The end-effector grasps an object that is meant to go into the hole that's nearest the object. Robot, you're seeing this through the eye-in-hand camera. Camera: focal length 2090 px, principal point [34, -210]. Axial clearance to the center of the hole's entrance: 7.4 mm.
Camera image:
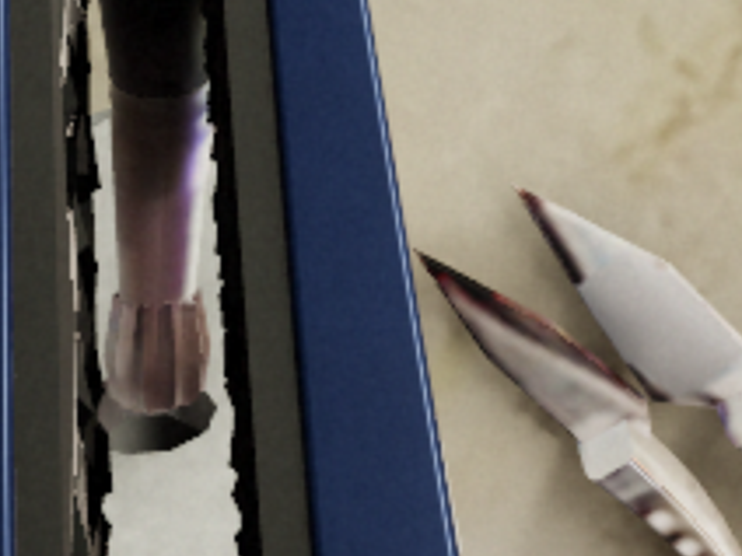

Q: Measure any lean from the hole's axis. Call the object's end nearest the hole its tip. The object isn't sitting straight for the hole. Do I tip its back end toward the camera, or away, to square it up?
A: Toward
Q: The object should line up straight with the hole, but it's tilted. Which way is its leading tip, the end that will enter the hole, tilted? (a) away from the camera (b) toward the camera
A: b
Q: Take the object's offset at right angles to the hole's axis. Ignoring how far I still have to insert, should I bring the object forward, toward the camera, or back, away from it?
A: I should bring it back.
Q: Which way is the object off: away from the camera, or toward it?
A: toward
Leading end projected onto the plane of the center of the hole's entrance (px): [161, 432]
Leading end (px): [158, 403]
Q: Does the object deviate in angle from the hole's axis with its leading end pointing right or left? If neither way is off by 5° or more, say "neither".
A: neither
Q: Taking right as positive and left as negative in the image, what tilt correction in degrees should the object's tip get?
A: 1.6°
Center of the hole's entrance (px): [144, 409]
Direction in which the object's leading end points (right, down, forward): [0.07, 0.70, 0.71]
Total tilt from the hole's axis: 10.5°
